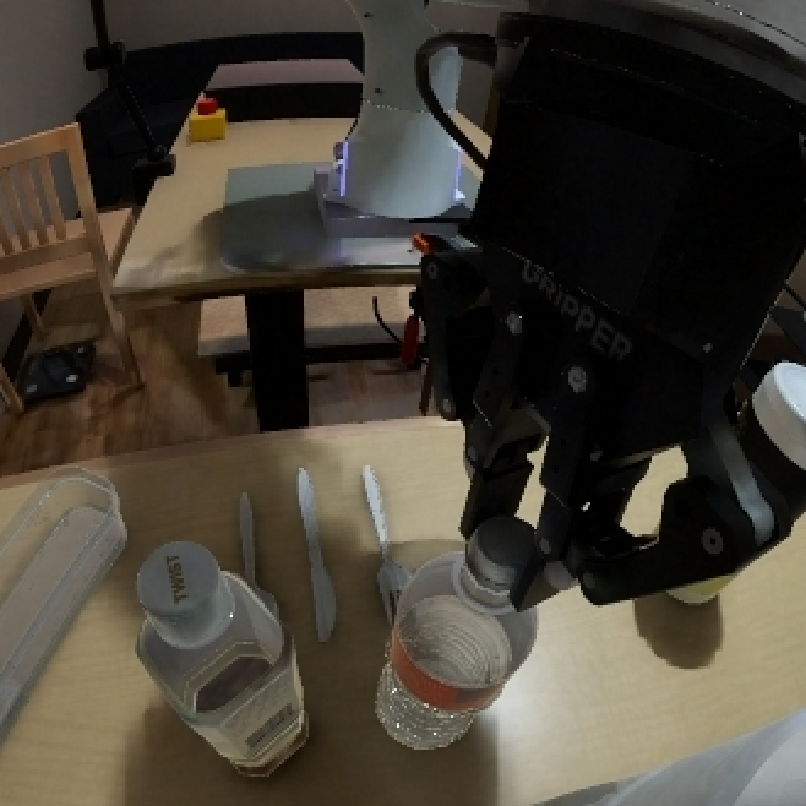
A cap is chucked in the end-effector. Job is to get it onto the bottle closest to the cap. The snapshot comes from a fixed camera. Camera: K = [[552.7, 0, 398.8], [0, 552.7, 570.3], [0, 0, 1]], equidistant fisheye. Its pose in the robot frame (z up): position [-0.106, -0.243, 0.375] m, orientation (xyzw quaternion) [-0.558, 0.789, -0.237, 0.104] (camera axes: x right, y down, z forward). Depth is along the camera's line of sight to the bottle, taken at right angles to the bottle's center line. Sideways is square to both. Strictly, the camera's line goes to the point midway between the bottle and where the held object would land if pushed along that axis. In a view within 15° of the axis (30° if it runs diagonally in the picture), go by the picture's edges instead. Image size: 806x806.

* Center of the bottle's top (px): (496, 567)
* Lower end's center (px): (503, 558)
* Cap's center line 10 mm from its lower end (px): (509, 542)
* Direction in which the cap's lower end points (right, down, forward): [-0.06, 0.57, 0.82]
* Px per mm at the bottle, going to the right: 2.6
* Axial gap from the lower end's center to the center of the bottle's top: 3.0 mm
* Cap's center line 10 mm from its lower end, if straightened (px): (510, 545)

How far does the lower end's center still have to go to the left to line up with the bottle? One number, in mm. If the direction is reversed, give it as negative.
1.0

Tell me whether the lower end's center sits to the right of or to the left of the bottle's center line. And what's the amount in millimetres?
1.0 mm right

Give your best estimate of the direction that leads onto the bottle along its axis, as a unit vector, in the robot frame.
[0.00, 0.00, -1.00]

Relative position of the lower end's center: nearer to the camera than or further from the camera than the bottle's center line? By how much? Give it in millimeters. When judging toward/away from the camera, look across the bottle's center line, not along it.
3.0 mm further

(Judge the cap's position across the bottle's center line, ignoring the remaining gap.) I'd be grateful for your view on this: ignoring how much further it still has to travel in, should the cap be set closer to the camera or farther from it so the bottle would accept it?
closer

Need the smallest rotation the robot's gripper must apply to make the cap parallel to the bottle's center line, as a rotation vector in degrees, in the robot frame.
[0, -6, 0]
